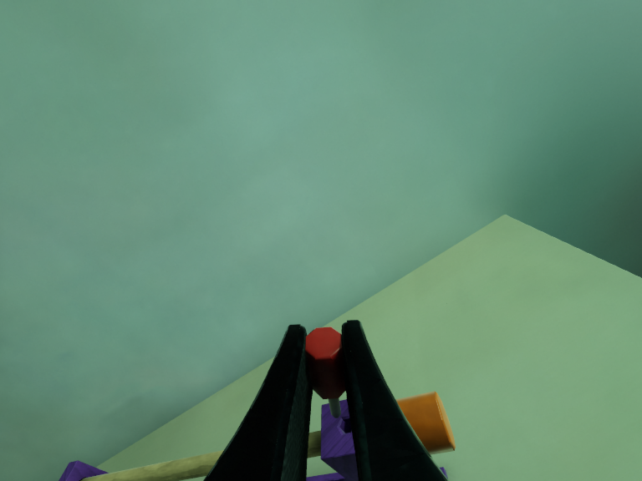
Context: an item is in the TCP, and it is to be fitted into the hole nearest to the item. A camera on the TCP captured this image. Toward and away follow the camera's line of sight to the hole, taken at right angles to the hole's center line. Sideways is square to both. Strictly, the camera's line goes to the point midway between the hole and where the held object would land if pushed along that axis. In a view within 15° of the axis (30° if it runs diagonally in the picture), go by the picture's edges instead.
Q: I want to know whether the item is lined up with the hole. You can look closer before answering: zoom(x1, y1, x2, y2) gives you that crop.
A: zoom(290, 360, 390, 460)
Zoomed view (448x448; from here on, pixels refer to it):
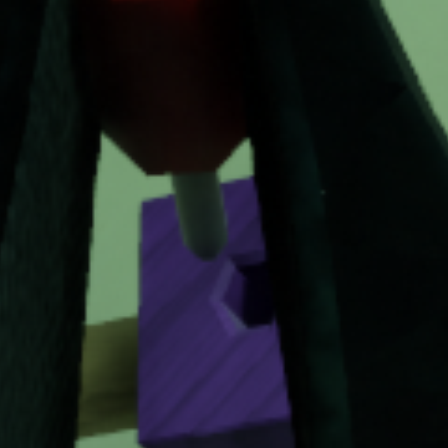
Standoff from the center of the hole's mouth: 9.5 mm
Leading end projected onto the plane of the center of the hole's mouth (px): (250, 292)
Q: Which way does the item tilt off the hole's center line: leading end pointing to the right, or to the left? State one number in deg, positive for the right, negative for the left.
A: -16
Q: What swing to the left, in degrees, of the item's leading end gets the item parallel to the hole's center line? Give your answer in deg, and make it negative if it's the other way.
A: -16
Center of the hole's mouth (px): (248, 291)
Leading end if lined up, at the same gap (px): (206, 249)
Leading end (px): (208, 250)
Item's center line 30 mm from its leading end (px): (173, 60)
